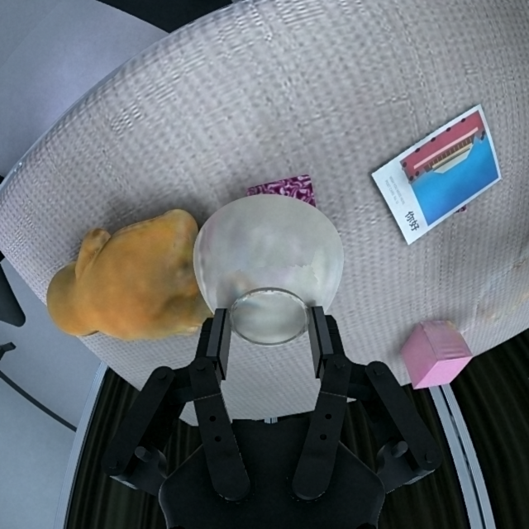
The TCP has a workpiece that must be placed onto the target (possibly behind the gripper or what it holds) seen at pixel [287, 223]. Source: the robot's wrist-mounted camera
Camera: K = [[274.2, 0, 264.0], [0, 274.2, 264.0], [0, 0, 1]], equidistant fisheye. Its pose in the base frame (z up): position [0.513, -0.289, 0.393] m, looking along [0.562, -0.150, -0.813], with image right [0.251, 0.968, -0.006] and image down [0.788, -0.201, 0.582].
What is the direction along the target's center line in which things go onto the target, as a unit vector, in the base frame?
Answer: [0.00, 0.00, -1.00]

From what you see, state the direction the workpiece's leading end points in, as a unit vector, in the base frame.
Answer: [0.03, -0.01, -1.00]

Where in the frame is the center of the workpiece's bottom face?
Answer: (268,265)

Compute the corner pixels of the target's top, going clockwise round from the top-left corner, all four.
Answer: (245,188), (309,173), (324,254), (269,265)

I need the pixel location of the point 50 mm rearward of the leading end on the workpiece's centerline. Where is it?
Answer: (269,310)

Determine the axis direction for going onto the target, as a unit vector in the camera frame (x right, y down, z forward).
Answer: [0.01, -0.58, 0.81]

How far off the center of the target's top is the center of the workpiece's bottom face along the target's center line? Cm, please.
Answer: 6.26 cm

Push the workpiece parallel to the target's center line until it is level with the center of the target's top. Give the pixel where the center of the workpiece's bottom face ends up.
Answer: (268,227)
